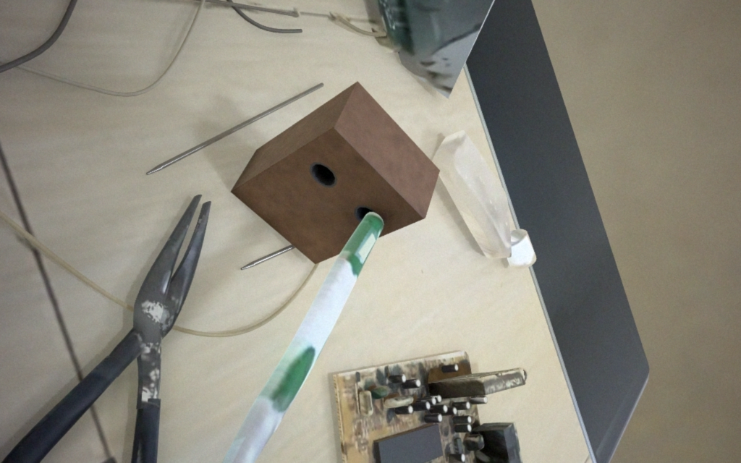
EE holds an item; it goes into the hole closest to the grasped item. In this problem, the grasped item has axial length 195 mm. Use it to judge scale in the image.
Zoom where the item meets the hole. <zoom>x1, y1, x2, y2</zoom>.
<zoom>310, 170, 440, 300</zoom>
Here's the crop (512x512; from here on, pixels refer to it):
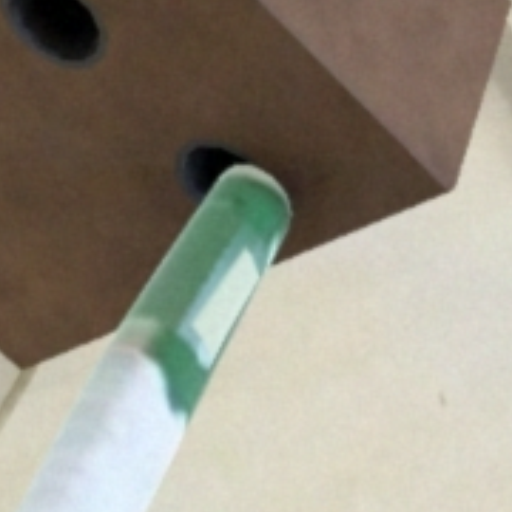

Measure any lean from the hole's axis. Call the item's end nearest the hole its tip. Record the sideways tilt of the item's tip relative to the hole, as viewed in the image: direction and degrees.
Right, 6°

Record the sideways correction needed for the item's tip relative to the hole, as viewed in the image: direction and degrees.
Left, 6°

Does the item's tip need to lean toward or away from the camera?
It needs to lean toward the camera.

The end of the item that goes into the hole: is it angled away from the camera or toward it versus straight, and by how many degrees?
Away from the camera, 10°

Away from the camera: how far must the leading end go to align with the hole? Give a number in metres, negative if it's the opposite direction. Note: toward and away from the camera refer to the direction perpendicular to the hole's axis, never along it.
+0.001
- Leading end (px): (255, 201)
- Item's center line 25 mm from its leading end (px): (185, 324)
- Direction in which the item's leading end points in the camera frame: [0.32, -0.57, 0.76]
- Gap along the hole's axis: 0.002 m
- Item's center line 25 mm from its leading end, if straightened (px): (196, 357)
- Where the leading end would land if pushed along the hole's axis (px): (259, 189)
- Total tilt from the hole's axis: 12°
